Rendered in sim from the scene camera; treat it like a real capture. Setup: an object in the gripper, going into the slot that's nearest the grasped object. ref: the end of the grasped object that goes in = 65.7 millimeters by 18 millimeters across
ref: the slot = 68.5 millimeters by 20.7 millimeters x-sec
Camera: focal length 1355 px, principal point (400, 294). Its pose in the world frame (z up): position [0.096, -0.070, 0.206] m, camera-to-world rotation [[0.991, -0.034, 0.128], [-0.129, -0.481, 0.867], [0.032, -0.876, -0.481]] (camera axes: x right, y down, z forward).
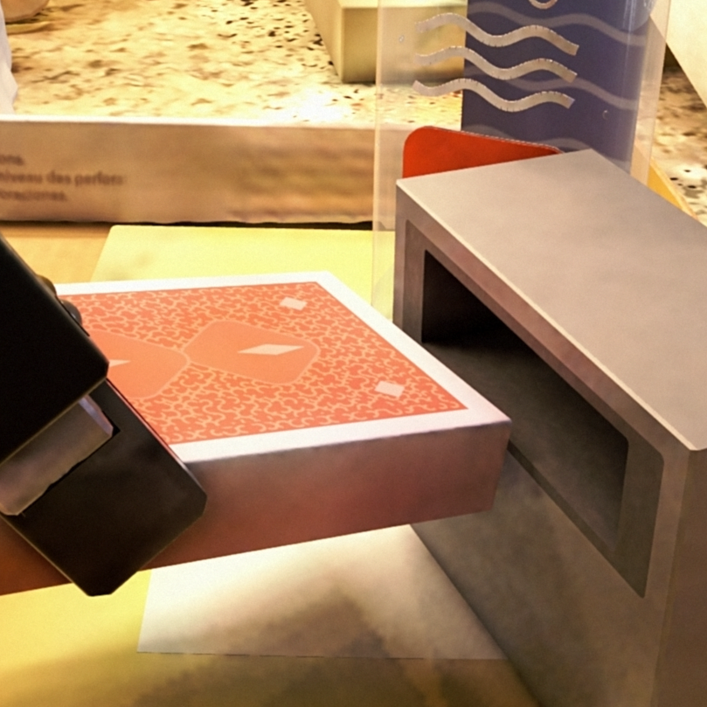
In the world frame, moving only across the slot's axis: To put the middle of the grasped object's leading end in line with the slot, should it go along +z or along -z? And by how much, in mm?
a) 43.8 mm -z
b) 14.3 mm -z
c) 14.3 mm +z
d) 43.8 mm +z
c

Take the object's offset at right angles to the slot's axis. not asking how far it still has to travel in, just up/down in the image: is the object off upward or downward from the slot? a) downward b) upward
b

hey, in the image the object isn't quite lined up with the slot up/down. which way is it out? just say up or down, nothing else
up

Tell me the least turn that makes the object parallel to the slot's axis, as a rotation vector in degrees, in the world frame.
[3, -10, -6]

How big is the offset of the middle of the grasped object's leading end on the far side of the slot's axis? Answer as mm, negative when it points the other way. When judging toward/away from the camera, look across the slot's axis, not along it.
31.5

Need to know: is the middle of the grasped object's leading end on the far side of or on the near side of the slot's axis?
Far side

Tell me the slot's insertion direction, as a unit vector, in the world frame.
[0.95, 0.30, 0.00]

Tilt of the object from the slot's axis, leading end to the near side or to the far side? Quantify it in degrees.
Far side, 11 degrees

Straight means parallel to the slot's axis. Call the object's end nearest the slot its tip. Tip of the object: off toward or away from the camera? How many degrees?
Away, 11°

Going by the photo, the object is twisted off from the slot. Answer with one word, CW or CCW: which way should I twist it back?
CW

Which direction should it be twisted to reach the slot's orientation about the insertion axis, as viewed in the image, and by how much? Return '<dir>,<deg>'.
clockwise,2

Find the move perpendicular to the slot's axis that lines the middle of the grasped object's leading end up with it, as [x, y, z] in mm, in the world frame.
[8.5, -27.2, 14.3]

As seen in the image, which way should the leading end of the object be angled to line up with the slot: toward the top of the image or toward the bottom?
top

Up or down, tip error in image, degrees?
Down 5°

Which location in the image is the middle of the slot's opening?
(510, 384)

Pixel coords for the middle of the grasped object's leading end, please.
(404, 379)

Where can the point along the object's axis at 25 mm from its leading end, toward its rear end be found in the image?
(287, 392)

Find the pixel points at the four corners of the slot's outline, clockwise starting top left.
(424, 245), (629, 441), (614, 554), (420, 342)

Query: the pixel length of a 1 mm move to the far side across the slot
2.6

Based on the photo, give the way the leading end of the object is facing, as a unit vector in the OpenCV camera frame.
[0.84, -0.06, 0.54]

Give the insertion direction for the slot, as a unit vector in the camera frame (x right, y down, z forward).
[0.91, -0.18, 0.38]

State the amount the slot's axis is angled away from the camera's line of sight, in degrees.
64 degrees

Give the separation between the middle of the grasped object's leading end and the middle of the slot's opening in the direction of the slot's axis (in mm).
5.9 mm

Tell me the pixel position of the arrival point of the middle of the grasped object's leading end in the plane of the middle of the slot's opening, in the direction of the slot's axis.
(432, 373)
